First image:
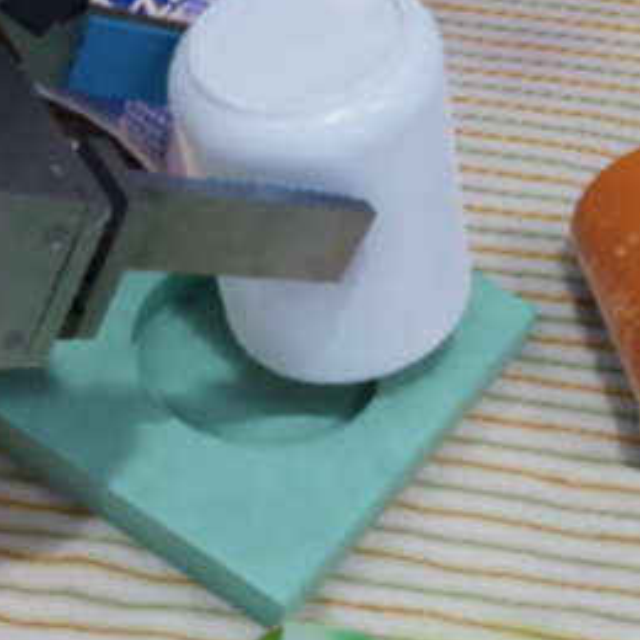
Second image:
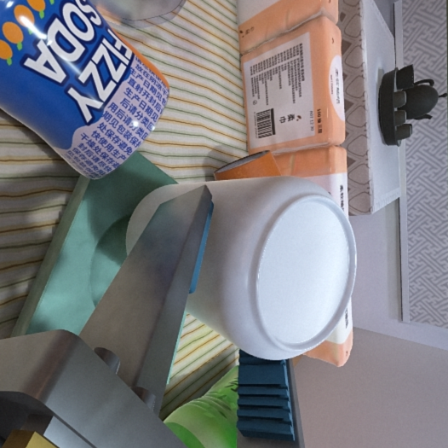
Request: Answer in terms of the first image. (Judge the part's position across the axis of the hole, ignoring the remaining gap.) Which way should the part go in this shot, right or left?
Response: It should go left.
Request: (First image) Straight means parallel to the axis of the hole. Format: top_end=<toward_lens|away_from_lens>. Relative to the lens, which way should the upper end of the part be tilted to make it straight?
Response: top_end=away_from_lens
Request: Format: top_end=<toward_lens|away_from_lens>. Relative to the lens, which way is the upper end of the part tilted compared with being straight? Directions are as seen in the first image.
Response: top_end=toward_lens
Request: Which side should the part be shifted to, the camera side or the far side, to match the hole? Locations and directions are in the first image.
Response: The camera side, 19 mm.
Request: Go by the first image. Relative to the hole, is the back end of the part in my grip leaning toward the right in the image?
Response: No
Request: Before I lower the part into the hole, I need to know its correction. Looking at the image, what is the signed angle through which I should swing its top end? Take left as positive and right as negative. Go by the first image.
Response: -16°
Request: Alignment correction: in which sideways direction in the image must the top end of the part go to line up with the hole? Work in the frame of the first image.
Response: Right
